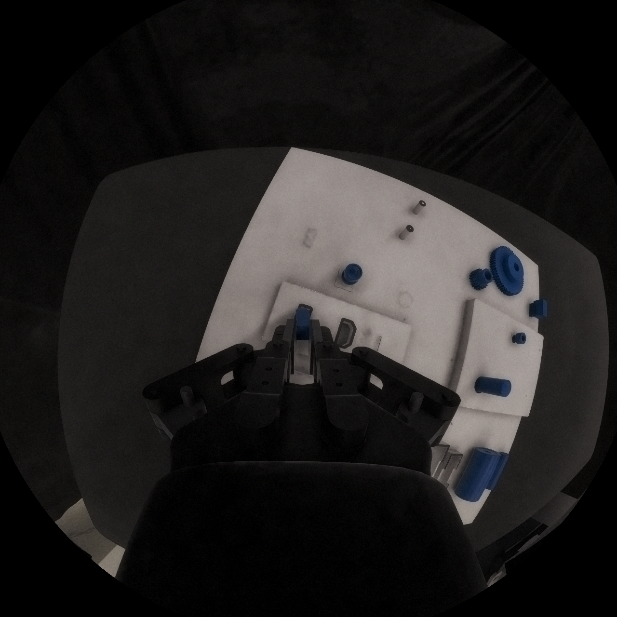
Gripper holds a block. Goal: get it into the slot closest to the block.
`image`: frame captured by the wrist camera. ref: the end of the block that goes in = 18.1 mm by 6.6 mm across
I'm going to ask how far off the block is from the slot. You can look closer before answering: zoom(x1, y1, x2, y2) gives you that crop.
zoom(250, 260, 350, 360)
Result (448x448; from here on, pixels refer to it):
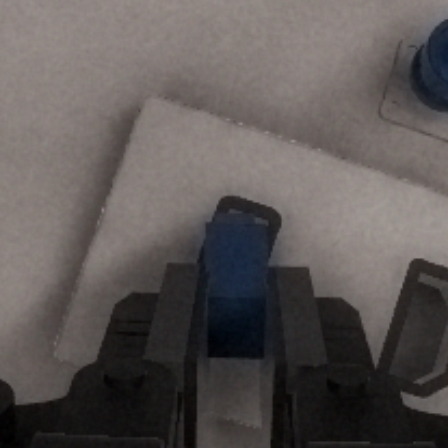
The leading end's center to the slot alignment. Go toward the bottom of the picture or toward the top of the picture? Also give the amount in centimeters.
Up, 0.02 cm
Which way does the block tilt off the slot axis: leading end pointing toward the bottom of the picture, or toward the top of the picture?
Up
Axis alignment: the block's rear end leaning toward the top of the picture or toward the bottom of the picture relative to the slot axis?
Down
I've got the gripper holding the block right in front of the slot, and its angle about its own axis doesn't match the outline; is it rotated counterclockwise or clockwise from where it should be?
It's rotated 18.3° counterclockwise from where it should be.
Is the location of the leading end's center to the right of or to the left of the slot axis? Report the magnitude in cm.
Right, 0.03 cm
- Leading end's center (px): [234, 262]
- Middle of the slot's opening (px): [231, 265]
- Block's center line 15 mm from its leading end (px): [235, 296]
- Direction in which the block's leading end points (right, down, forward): [-0.04, -0.31, 0.95]
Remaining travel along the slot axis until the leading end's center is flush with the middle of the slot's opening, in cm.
Unclear from nearly end-on: about 0.00 to 1.40 cm. A look from the side would settle it.
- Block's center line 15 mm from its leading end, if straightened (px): [235, 251]
